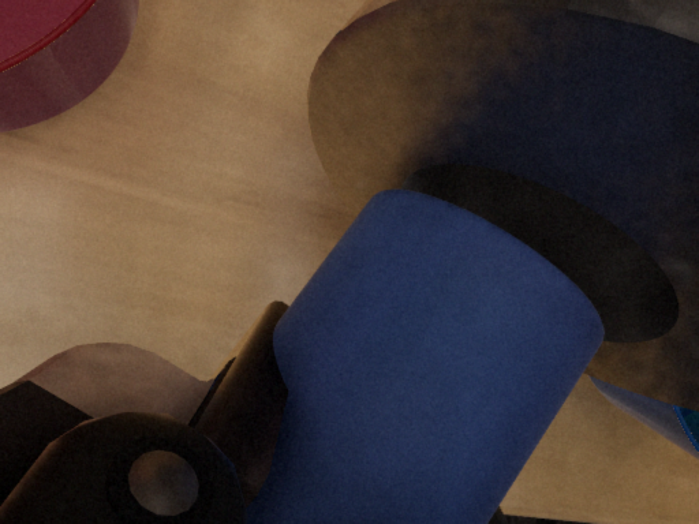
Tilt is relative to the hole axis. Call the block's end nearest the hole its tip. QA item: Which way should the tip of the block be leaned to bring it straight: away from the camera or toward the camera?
The tip should be leaned 5° away from the camera.
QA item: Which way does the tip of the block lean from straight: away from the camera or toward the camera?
The tip leans 5° toward the camera.
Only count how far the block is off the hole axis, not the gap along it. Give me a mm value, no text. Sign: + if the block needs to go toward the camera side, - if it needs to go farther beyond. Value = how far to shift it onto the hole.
1.9
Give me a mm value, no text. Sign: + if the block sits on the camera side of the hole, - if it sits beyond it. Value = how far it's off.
-1.9
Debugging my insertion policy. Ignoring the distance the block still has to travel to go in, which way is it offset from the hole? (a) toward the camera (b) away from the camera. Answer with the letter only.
b
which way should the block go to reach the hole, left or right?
right
